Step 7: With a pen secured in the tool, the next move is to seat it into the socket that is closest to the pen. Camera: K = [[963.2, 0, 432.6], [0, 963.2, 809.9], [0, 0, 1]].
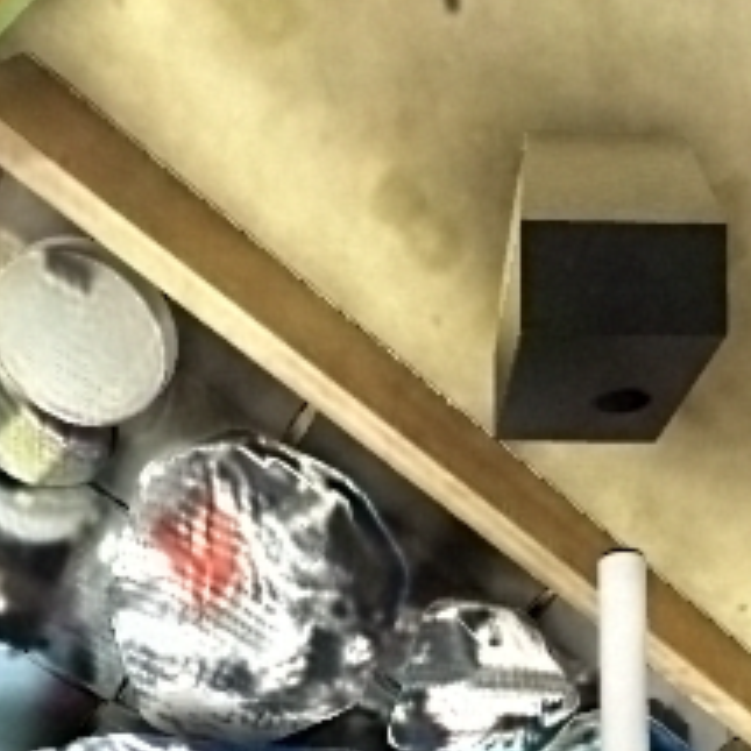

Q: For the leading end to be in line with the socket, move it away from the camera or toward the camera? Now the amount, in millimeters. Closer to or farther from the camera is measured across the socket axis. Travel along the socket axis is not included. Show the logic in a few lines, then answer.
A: Leading end at (621, 555), socket at (622, 401)
Gap along the axis ≈ 28.0 mm
Pushed straight in, it lands at (621, 396)
Its miss has a component of 4.9 px toward the camera
Scale that way ≈ 2.43 px/mm
Offset = 4.9 / 2.43 = 2.0 mm
Answer: Away, 2.0 mm
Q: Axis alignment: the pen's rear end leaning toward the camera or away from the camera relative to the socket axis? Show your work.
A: If it were straight, the pen would be seen about 75° from end-on
It's seen about 67° from end-on
Its rear end leans 75 - 67 = 8° toward the camera, so its leading end points away from the camera
Answer: Toward
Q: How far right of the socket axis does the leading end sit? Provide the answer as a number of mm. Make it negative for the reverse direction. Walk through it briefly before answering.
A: Leading end at (621, 555), socket at (622, 401)
Gap along the axis ≈ 28.0 mm
Pushed straight in, it lands at (621, 396)
Its miss has a component of 0.4 px left
Scale that way ≈ 5.76 px/mm
Offset = 0.4 / 5.76 = 0.1 mm
Answer: -0.1
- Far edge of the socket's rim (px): (622, 412)
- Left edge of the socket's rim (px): (595, 404)
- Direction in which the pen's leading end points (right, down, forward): [0.02, -0.99, 0.14]
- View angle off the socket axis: 67 degrees
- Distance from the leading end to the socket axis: 2.0 mm
